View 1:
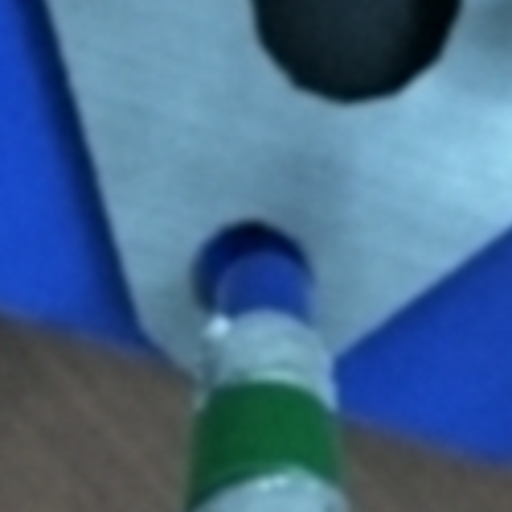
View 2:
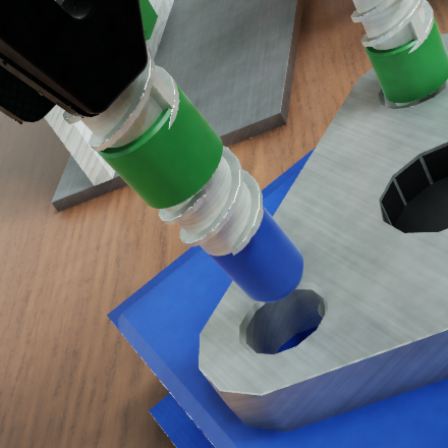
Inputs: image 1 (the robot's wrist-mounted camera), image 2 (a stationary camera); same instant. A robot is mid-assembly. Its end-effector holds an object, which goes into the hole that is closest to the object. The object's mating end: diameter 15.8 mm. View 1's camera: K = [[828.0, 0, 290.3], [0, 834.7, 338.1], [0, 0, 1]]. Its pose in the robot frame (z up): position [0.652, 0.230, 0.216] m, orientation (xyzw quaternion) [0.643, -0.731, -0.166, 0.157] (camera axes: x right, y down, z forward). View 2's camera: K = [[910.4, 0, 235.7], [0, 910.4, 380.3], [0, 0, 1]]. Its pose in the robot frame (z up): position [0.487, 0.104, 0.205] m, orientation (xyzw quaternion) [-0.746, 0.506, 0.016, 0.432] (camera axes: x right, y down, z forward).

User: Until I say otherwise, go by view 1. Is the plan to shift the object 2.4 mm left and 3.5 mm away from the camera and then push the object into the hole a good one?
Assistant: Not yet. Tilt the object's tail end 9° towards the camera, pivoting on its leading end. Then make that move, and guide it straight in.
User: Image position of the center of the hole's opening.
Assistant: [251, 279]
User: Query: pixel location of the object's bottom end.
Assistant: [265, 283]
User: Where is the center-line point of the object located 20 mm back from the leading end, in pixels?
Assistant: [265, 352]
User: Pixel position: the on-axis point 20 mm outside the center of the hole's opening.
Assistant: [248, 325]
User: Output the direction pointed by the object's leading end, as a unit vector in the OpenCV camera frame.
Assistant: [-0.02, -0.58, 0.81]
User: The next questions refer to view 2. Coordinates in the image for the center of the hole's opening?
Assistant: [282, 317]
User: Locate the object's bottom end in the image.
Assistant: [279, 280]
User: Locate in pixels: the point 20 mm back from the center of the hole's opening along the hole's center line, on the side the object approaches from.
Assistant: [244, 258]
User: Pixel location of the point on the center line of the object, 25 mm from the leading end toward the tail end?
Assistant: [220, 212]
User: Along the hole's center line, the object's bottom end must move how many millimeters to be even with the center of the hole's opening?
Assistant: 10.0 mm
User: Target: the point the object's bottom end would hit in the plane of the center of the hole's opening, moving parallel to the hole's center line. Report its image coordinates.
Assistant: [297, 309]
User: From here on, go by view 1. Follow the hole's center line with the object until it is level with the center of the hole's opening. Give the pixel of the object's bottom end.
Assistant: [265, 262]
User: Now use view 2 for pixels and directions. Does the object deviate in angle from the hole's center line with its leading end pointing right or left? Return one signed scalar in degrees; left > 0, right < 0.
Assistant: -8
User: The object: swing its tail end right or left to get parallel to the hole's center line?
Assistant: Right
